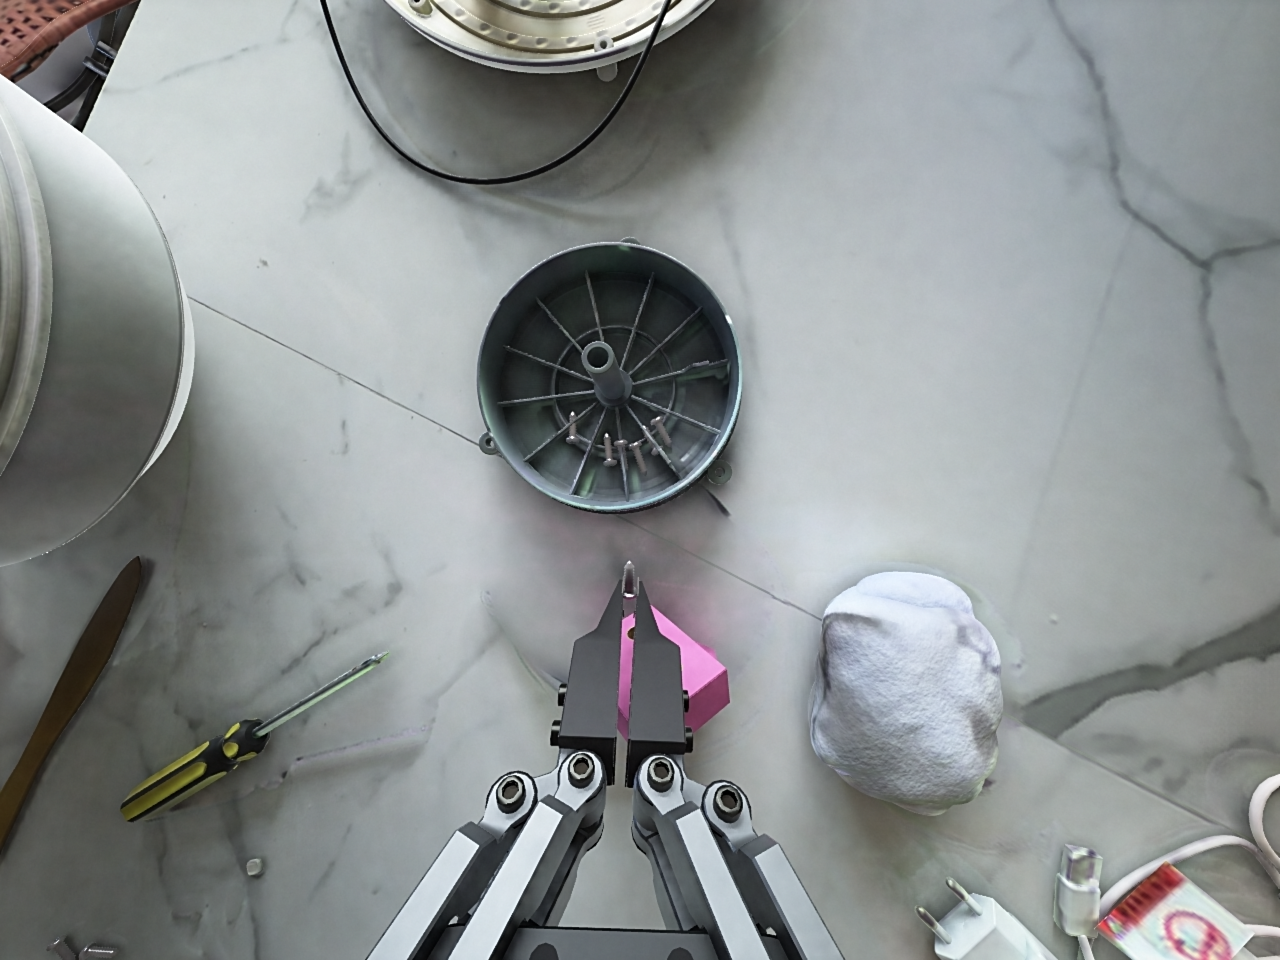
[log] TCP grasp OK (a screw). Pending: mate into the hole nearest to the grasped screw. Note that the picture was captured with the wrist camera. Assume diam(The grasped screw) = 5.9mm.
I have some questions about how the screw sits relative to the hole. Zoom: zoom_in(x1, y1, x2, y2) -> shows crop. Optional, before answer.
zoom_in(550, 520, 710, 680)
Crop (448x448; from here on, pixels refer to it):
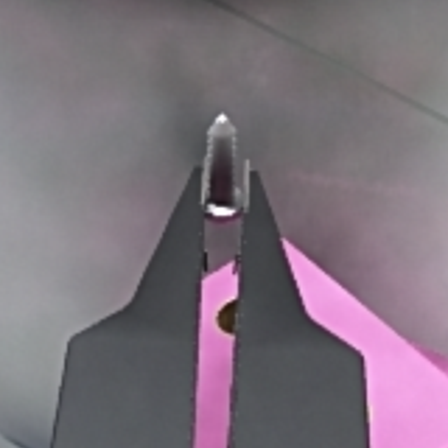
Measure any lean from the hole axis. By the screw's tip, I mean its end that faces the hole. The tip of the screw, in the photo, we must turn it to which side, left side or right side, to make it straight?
right
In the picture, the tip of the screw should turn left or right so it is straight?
right
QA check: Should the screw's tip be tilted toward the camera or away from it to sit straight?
The tip should be tilted 3° toward the camera.
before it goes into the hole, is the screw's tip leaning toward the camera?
no
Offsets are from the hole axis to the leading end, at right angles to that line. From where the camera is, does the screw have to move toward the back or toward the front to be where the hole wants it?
back
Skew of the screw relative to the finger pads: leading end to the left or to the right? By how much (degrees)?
3° right
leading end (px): [222, 213]
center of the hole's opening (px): [240, 316]
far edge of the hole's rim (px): [237, 298]
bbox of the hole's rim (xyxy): [216, 298, 265, 335]
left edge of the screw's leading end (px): [198, 215]
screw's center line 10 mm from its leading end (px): [222, 150]
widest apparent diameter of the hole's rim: 50 px
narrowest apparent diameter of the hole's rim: 36 px
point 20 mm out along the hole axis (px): [217, 201]
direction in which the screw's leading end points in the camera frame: [-0.01, 0.90, 0.44]
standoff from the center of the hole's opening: 20.8 mm
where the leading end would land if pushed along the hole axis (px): [246, 334]
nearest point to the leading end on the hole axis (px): [216, 196]
